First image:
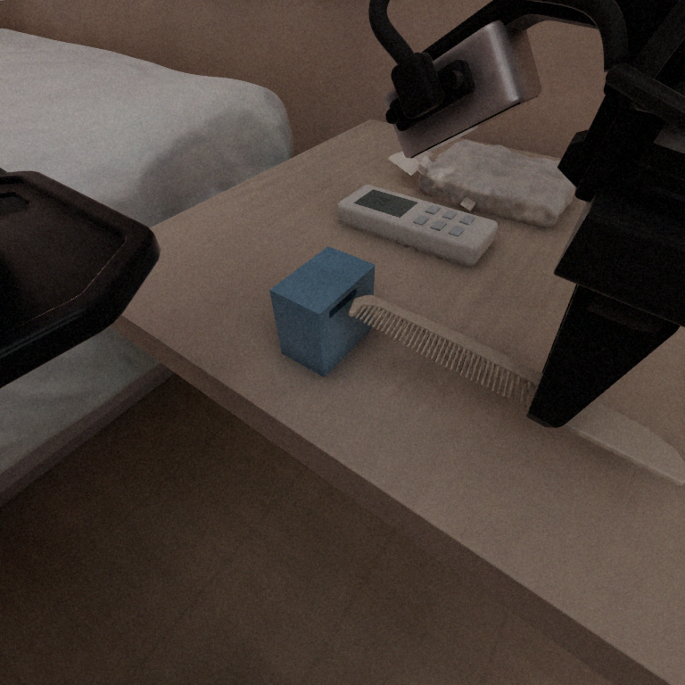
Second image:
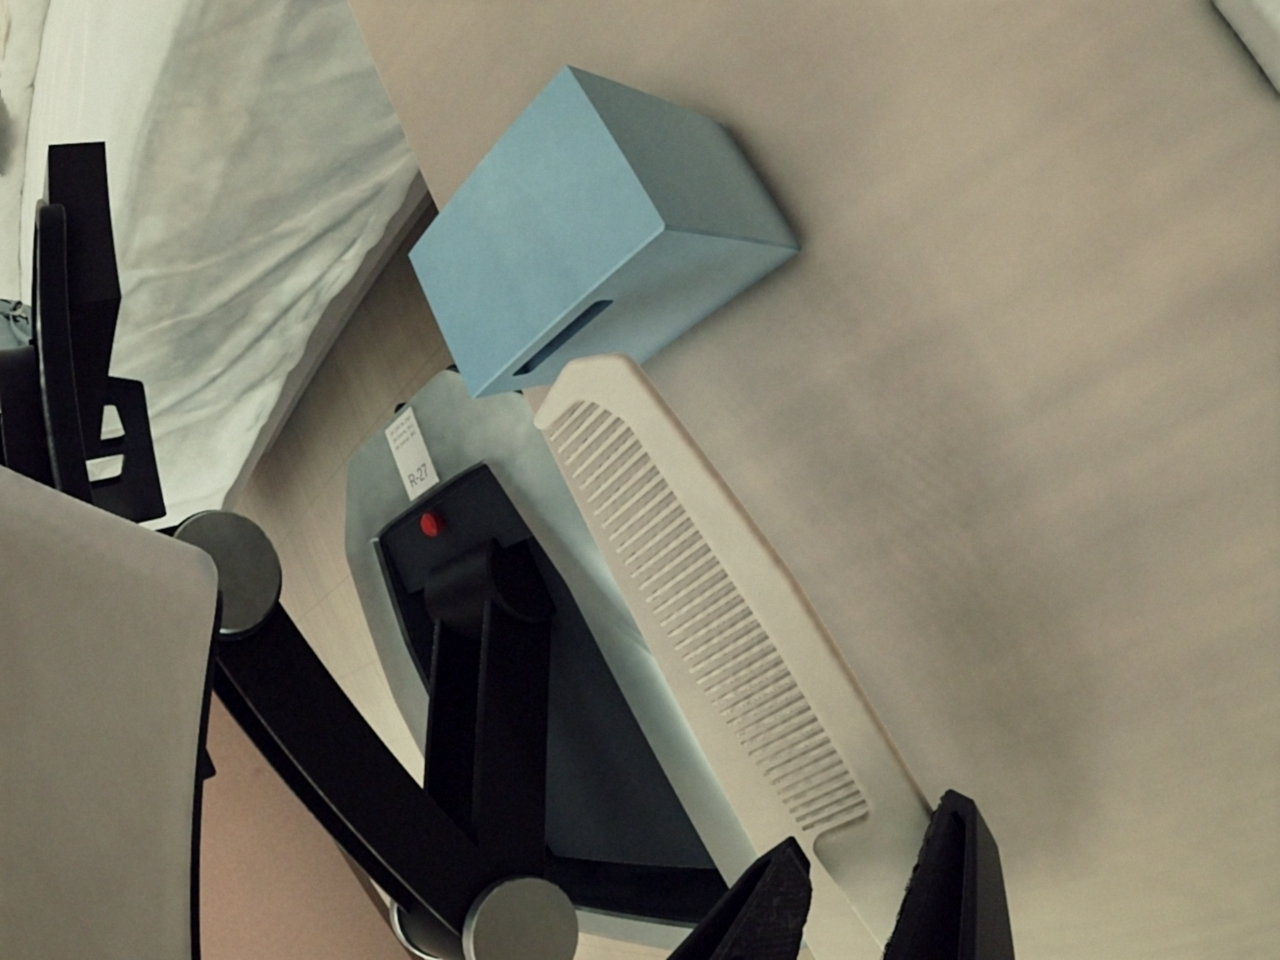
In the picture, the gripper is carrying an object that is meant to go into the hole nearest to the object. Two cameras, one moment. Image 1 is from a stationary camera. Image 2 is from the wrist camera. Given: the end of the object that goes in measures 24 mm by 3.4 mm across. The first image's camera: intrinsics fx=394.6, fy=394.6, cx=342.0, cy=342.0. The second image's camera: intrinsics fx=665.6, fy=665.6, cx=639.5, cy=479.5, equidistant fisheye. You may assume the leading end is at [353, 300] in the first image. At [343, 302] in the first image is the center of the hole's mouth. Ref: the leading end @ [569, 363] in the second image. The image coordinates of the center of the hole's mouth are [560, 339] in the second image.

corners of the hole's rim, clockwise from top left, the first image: [328, 311], [356, 287], [356, 294], [329, 319]
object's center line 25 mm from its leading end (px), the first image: [393, 320]
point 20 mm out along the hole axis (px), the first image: [373, 316]
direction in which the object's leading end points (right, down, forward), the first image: [-0.82, -0.46, 0.33]
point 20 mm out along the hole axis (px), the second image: [609, 438]
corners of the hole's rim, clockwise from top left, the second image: [509, 376], [596, 300], [616, 299], [529, 373]
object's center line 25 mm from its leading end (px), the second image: [645, 487]
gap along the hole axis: 5.8 mm
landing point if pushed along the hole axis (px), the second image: [554, 335]
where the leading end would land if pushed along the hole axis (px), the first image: [345, 296]

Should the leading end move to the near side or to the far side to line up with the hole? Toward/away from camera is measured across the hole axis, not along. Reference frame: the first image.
far side

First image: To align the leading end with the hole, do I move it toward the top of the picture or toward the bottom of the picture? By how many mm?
3.6 mm down

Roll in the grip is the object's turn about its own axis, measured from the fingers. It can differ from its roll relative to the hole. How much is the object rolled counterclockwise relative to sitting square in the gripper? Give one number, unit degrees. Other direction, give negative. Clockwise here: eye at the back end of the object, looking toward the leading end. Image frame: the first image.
+1

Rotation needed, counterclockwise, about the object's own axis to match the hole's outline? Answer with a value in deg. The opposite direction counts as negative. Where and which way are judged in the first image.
+9

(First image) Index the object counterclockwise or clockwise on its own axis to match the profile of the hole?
counterclockwise

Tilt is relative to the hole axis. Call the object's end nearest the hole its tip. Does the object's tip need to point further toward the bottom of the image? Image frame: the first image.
Yes

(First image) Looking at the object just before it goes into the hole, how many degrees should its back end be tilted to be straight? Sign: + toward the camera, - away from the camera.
+5°

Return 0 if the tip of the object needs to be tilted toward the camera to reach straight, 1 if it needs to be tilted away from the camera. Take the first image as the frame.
1

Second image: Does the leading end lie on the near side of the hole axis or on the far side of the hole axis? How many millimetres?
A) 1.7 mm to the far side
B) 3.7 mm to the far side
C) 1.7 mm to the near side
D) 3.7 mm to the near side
D

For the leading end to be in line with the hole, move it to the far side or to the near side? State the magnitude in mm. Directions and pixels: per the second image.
3.7 mm to the far side
